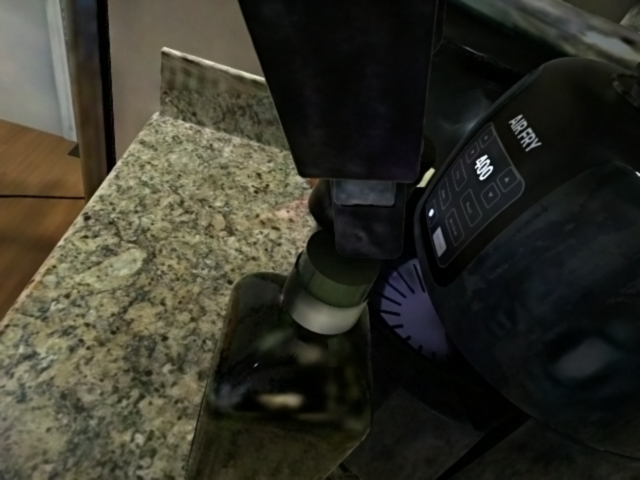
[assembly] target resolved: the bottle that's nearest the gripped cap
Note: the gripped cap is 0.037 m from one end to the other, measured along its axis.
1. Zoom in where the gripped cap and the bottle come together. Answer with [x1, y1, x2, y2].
[270, 150, 480, 360]
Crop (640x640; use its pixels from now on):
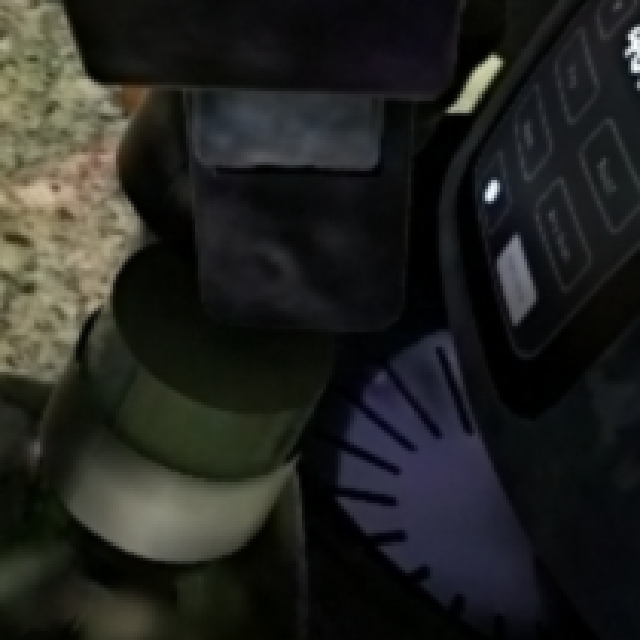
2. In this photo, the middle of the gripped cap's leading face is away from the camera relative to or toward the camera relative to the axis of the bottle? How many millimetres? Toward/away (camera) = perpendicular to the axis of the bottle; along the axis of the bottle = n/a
16.3 mm away
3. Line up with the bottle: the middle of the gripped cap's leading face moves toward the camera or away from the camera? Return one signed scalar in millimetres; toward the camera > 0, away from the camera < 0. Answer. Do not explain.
16.3
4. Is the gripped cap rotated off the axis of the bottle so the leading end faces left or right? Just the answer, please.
left
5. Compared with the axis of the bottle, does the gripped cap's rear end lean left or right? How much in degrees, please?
6° right
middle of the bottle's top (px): [225, 321]
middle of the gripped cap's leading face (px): [231, 196]
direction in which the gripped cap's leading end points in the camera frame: [-0.39, 0.66, 0.64]
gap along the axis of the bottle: 4.5 mm
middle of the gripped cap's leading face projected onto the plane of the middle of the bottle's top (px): [219, 221]
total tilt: 6°
